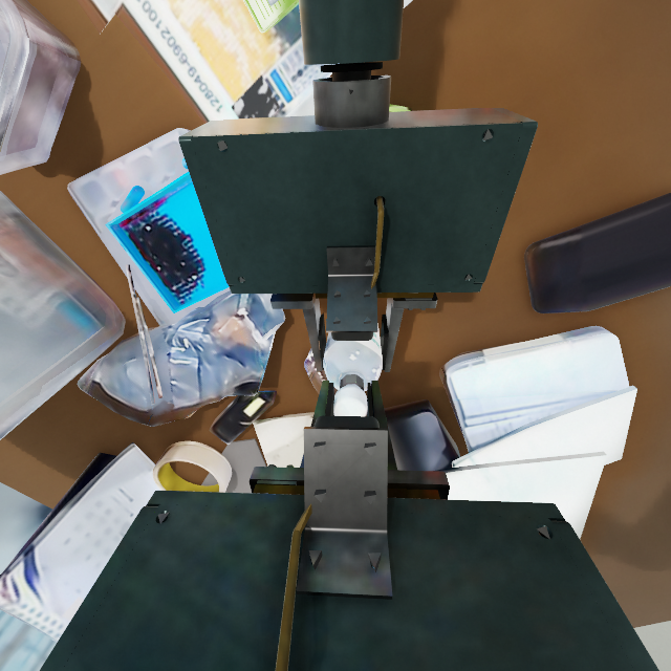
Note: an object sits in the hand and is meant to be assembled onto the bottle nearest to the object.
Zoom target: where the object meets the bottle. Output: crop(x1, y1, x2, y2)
crop(290, 330, 400, 440)
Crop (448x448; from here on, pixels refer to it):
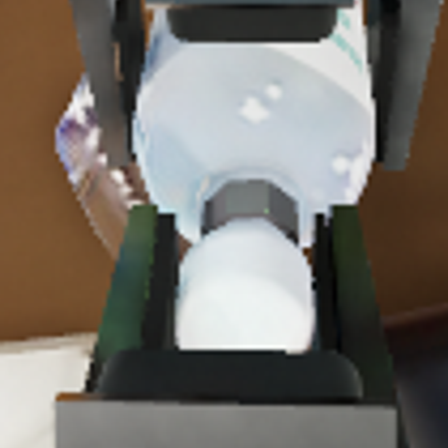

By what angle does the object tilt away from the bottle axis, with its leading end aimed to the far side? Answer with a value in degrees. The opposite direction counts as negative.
+8

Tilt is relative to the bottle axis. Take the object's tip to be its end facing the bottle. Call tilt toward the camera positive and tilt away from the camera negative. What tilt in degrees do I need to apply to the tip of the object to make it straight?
+8°

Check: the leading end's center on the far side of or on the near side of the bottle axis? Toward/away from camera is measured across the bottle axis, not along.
Far side
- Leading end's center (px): (245, 284)
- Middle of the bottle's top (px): (250, 253)
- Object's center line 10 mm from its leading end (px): (243, 319)
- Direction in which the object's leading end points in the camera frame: [0.07, -0.35, 0.94]
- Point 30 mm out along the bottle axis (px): (247, 386)
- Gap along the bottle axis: 4.3 mm
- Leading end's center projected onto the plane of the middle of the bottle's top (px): (245, 267)
